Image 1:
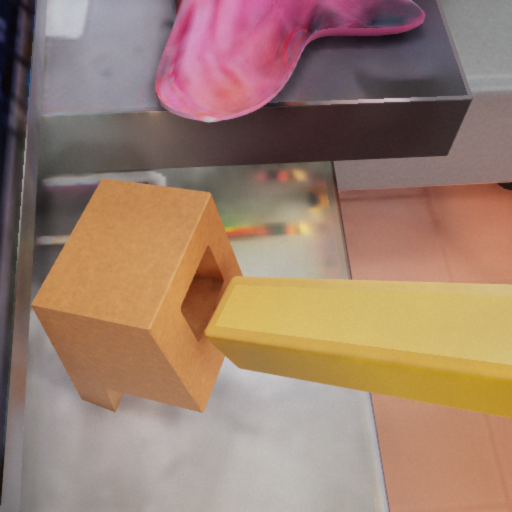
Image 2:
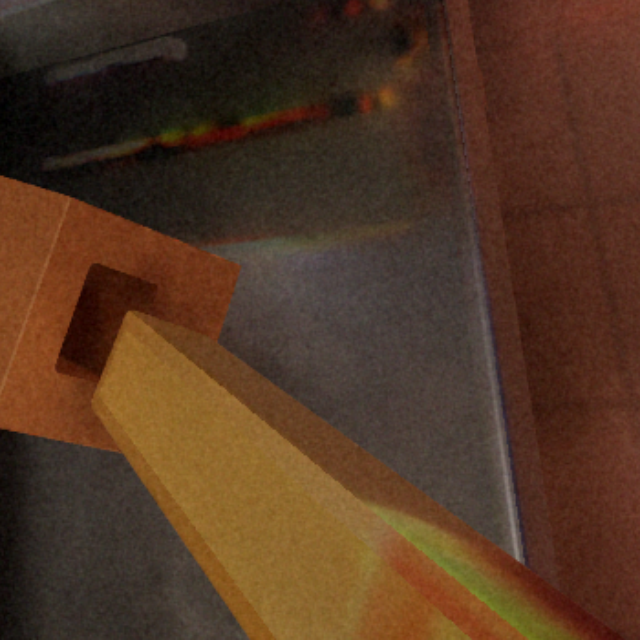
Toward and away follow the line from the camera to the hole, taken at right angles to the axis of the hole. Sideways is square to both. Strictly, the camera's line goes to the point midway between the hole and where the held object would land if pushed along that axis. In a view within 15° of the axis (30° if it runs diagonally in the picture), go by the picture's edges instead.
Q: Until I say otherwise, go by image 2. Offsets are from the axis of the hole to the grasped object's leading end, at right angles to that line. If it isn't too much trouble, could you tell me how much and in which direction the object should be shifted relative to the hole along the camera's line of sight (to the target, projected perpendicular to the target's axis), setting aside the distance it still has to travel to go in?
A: 6 mm toward the camera
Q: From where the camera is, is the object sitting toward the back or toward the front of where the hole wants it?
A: back
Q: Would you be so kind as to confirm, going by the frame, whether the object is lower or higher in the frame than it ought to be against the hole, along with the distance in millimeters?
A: Lower, 5 mm
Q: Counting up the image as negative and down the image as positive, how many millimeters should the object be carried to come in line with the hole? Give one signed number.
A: -5 mm
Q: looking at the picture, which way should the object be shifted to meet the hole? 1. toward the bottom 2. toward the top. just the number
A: 2
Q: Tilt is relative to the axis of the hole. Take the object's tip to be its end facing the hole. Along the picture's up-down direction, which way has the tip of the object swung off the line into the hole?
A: Upward
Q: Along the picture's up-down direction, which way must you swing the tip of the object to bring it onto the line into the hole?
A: Downward
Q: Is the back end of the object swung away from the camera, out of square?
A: No
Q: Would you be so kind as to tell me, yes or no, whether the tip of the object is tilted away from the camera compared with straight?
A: Yes
